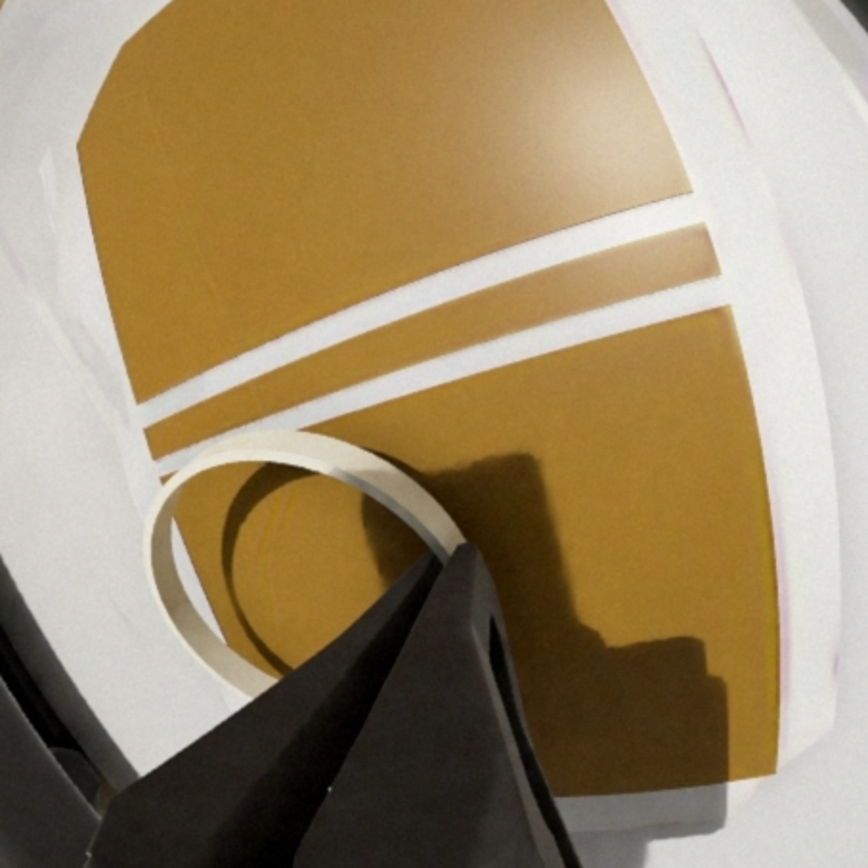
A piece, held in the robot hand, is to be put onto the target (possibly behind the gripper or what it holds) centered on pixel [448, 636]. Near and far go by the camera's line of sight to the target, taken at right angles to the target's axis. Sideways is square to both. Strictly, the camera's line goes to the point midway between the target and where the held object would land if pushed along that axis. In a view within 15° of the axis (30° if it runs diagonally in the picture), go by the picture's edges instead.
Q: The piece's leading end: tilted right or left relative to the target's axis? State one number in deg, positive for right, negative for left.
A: -13
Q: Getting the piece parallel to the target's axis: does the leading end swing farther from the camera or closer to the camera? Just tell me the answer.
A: Farther
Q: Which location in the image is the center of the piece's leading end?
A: [310, 591]
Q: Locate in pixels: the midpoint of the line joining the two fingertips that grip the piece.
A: [461, 566]
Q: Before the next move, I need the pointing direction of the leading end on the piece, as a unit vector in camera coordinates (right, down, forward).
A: [0.24, -0.45, 0.86]
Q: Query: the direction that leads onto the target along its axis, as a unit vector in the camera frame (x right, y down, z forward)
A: [0.39, -0.29, 0.87]
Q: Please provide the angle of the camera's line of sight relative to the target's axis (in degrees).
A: 38
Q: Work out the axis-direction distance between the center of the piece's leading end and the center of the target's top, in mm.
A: 14
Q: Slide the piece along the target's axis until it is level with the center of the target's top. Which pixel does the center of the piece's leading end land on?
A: [338, 567]
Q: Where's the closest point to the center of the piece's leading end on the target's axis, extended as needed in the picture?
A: [428, 667]
